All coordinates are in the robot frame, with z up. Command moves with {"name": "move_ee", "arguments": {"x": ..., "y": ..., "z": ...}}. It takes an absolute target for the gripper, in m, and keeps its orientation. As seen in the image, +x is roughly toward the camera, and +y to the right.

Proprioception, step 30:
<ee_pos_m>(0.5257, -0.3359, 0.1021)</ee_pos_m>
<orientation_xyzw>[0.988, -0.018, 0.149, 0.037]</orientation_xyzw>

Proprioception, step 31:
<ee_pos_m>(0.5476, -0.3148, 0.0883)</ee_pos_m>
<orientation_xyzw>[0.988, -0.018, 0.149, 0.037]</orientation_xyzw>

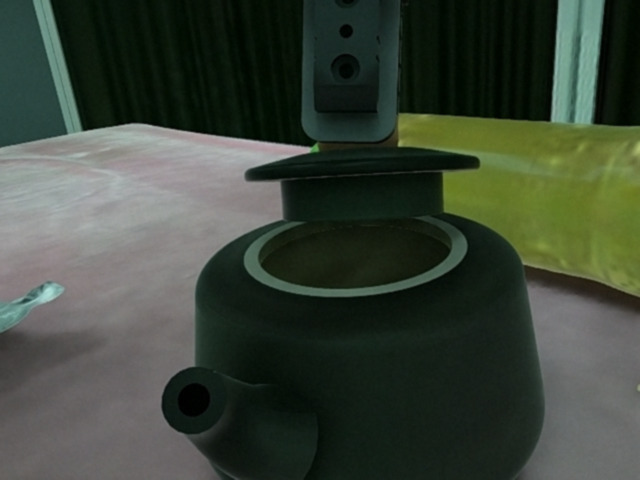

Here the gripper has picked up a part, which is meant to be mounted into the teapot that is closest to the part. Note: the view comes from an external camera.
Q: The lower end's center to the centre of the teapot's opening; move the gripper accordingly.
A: {"name": "move_ee", "arguments": {"x": 0.5505, "y": -0.3174, "z": 0.0813}}

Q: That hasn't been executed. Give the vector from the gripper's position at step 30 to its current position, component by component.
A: (0.0219, 0.0211, -0.0138)
